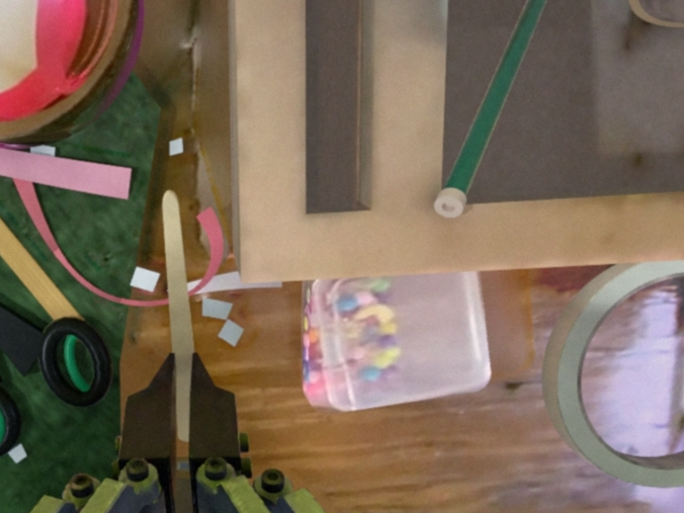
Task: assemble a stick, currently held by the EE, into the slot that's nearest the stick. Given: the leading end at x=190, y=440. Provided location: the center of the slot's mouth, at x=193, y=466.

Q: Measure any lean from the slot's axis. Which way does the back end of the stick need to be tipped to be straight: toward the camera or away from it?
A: The back end needs to be tipped away from the camera.

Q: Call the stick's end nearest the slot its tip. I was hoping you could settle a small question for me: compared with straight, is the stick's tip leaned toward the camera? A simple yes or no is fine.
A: No

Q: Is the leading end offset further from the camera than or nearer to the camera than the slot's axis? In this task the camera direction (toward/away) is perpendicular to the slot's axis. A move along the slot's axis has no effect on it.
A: further

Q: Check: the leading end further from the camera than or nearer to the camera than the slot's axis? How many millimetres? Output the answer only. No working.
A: 2 mm further

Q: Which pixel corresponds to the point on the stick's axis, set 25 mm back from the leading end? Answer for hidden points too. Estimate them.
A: x=187, y=399

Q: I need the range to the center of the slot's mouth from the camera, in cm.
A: 25.1 cm

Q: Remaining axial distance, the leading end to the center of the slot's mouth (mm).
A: 14 mm

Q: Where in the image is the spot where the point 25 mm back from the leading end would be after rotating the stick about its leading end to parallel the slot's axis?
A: x=186, y=395

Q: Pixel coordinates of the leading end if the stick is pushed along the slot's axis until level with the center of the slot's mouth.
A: x=192, y=462
